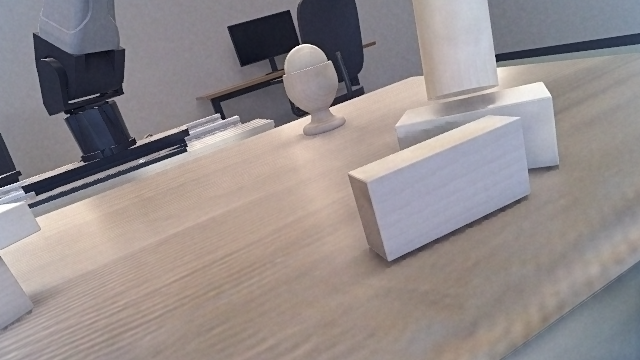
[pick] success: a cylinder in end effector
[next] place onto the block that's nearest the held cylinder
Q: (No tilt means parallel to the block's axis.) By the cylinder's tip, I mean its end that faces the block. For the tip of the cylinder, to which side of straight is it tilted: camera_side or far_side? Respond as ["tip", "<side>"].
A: ["tip", "camera_side"]

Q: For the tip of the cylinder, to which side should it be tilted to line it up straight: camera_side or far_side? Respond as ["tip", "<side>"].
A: ["tip", "far_side"]

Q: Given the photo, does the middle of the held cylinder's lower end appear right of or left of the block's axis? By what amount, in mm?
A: left, 1.6 mm

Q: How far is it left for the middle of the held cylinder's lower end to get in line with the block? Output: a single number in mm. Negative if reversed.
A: -1.6

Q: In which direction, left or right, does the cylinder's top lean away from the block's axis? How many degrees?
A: right, 1 deg
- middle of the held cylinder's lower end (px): (462, 93)
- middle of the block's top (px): (467, 103)
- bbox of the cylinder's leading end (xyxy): [427, 84, 498, 100]
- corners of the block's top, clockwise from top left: (405, 109), (543, 80), (552, 95), (393, 126)
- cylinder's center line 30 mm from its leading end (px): (451, 25)
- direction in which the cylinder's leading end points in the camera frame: [0.18, 0.98, 0.07]
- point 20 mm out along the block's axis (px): (460, 58)
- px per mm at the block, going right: 2.4
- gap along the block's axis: 5.2 mm
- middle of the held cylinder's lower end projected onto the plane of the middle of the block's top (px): (464, 104)
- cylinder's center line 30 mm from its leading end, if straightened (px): (449, 23)
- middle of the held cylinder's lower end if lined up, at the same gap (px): (465, 92)
